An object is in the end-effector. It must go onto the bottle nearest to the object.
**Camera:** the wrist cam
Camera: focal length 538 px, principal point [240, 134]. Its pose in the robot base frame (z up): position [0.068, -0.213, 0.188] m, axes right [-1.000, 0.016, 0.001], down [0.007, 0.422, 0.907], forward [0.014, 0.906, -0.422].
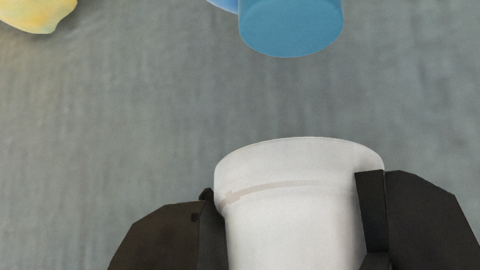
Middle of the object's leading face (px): [297, 169]
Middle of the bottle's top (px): [291, 30]
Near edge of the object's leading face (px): [295, 135]
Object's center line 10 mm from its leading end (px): [301, 235]
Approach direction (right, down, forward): [0.00, -0.91, 0.42]
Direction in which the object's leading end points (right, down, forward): [-0.01, -0.91, 0.42]
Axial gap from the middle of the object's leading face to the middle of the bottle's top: 18.1 mm
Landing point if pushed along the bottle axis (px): [292, 66]

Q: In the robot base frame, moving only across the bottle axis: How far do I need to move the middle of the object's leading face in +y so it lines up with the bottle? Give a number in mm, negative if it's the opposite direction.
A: -10.0

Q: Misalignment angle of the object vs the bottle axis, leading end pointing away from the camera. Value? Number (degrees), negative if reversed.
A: 0

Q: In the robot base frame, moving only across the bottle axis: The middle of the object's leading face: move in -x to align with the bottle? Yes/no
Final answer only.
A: No

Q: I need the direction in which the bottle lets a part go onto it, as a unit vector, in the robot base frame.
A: [0.00, 0.00, -1.00]

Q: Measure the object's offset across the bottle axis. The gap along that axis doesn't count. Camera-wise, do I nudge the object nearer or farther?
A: nearer

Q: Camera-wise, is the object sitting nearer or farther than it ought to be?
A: farther

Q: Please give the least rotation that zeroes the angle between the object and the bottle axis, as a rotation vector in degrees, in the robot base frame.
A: [0, 0, 0]
